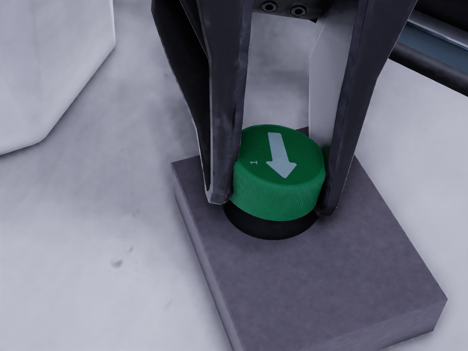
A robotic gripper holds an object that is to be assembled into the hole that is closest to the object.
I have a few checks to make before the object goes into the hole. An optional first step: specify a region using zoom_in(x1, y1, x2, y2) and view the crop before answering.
zoom_in(180, 120, 360, 300)
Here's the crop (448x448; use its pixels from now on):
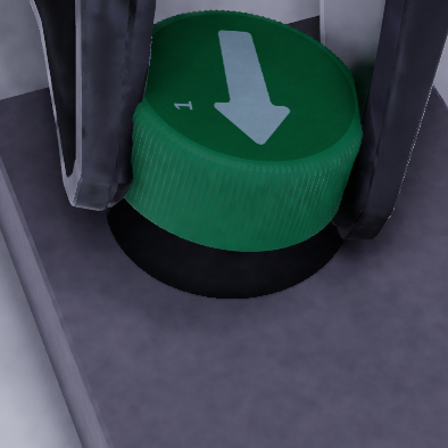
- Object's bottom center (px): [223, 162]
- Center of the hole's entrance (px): [228, 196]
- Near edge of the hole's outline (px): [223, 298]
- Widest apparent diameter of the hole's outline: 248 px
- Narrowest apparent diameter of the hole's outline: 193 px
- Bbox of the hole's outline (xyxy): [104, 104, 352, 298]
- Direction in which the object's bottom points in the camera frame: [-0.17, 0.73, 0.66]
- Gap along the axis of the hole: 10.1 mm
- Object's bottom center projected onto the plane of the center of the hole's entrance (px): [221, 214]
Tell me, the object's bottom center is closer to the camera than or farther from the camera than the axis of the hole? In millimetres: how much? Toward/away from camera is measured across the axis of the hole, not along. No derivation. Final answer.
2.8 mm closer
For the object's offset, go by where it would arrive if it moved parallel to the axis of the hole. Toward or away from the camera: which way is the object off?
Toward the camera
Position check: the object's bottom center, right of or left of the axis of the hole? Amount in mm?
0.7 mm left
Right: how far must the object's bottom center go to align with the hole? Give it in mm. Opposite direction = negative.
0.7
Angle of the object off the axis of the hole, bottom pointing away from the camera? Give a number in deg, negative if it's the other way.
-8
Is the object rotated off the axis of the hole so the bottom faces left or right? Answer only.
Left
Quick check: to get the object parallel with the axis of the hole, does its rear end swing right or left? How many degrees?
10° left
